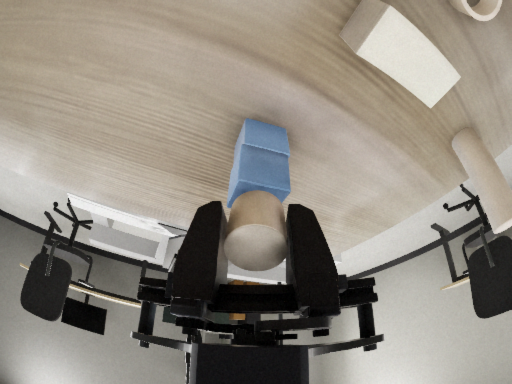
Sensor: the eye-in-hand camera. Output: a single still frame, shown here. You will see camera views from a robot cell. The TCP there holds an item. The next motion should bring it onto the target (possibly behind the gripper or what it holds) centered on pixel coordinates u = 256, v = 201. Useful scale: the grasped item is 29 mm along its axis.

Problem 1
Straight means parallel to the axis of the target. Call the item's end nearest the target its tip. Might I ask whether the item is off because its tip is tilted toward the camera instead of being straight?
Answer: No
